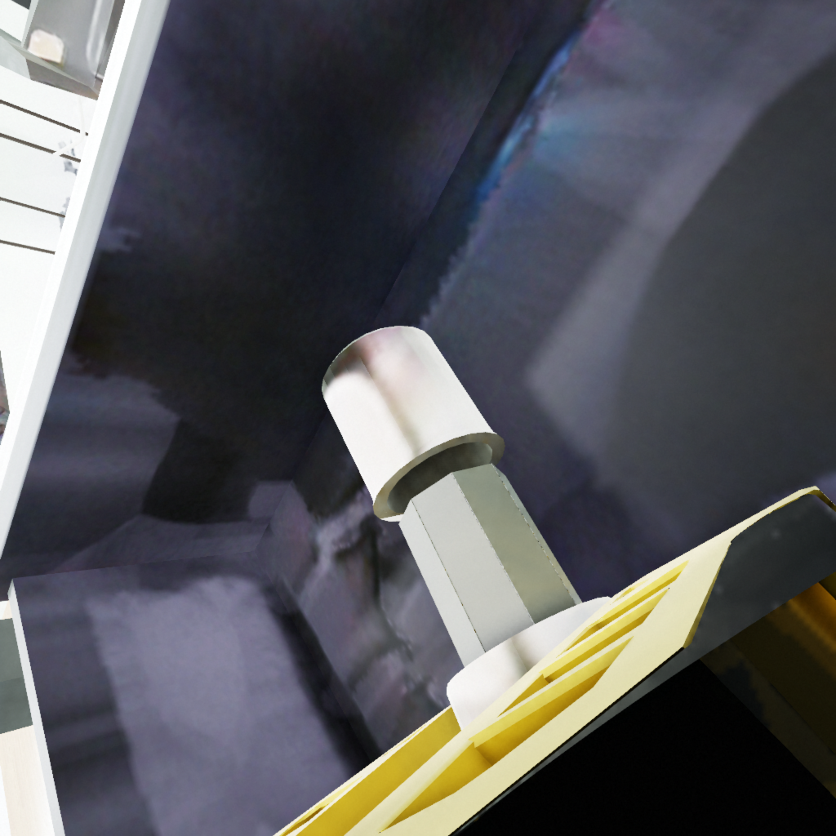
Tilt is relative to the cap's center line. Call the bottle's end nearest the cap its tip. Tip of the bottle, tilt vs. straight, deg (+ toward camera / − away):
-3°
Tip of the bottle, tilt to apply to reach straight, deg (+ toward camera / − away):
3°
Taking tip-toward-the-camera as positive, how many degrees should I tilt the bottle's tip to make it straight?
3 degrees
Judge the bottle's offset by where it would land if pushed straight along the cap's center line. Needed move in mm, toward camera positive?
-4.5 mm
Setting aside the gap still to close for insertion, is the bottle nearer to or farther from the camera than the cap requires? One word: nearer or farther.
nearer
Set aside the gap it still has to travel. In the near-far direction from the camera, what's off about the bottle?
It's too near the camera.
